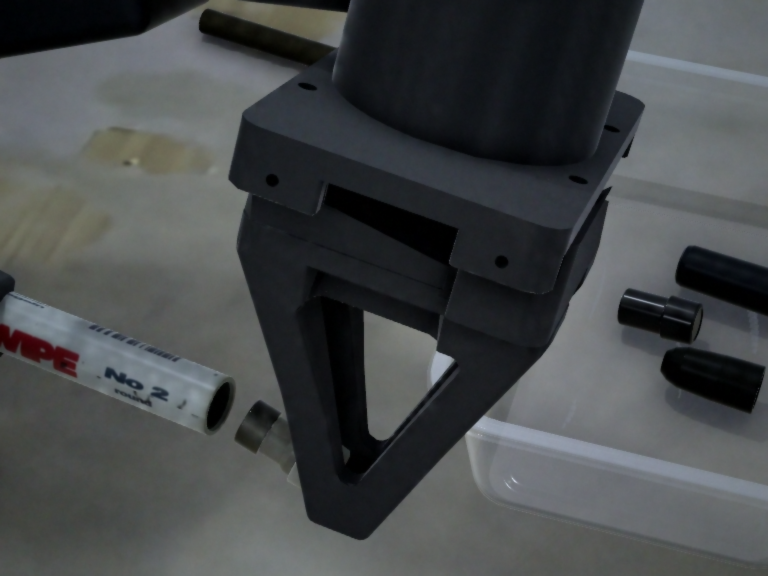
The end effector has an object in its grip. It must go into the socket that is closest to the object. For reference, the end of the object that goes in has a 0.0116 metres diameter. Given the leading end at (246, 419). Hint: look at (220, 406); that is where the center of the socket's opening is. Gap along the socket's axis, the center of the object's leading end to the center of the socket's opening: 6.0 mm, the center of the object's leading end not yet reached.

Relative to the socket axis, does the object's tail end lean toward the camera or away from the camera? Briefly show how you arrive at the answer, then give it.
If it were straight, the object would be seen about 69° from end-on
It's seen about 83° from end-on
Its tail end leans 83 - 69 = 14° away from the camera, so its leading end points toward the camera
Final answer: Away

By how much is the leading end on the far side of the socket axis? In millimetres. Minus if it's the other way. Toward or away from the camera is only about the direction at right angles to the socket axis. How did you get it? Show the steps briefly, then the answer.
Leading end at (246, 419), socket at (220, 406)
Gap along the axis ≈ 6.0 mm
Pushed straight in, it lands at (224, 411)
Its miss has a component of 4.9 px away from the camera
Scale that way ≈ 1.58 px/mm
Offset = 4.9 / 1.58 = 3.1 mm
Final answer: 3.1

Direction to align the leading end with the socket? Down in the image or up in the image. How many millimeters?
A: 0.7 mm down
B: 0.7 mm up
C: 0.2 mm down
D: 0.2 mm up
B

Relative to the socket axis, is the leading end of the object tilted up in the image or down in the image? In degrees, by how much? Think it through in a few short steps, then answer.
Leading end at (246, 419)
10 mm back along its center line: (283, 442)
If it were straight, that would be at (284, 435)
The difference has a component of 7.5 px down in the image
At about 4.38 px/mm, that's 7.5 / 4.38 = 1.7 mm
Its tail end leans asin(1.7 / 10) = 10° that way, so its leading end points up in the image
Final answer: Up, 10 deg
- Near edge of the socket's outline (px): (211, 402)
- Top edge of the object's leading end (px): (259, 398)
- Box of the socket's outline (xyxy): [207, 381, 233, 431]
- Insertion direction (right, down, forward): [-0.90, -0.32, 0.31]
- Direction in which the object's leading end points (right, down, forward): [-0.85, -0.51, 0.09]
